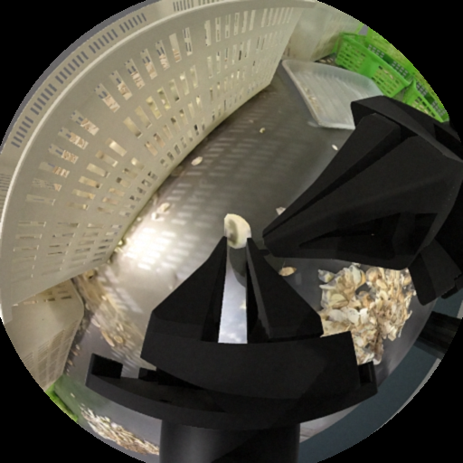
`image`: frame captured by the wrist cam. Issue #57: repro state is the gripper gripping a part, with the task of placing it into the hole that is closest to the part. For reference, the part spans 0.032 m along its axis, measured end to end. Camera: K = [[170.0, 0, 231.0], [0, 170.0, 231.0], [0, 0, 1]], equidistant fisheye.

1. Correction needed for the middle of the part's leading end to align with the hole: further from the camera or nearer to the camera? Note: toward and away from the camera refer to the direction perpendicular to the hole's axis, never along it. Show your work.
Leading end at (239, 247), hole at (257, 252)
Gap along the axis ≈ 23.4 mm
Pushed straight in, it lands at (241, 260)
Its miss has a component of 6.6 px nearer to the camera
Scale that way ≈ 1.07 px/mm
Offset = 6.6 / 1.07 = 6.2 mm
Answer: Further

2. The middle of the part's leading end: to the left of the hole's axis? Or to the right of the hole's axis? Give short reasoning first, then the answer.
Leading end at (239, 247), hole at (257, 252)
Gap along the axis ≈ 23.4 mm
Pushed straight in, it lands at (241, 260)
Its miss has a component of 16.2 px to the left
Scale that way ≈ 1.18 px/mm
Offset = 16.2 / 1.18 = 13.7 mm
Answer: Left

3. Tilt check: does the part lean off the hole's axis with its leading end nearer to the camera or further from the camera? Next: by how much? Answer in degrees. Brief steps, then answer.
Leading end at (239, 247)
30 mm back along its center line: (234, 215)
If it were straight, that would be at (235, 223)
The difference has a component of 8.1 px further from the camera
At about 1.36 px/mm, that's 8.1 / 1.36 = 6.0 mm
Its tail end leans asin(6.0 / 30) = 12° that way, so its leading end points nearer to the camera
Answer: 12 degrees nearer

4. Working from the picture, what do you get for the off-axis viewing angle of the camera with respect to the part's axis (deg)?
40

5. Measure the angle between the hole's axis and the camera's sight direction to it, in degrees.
26
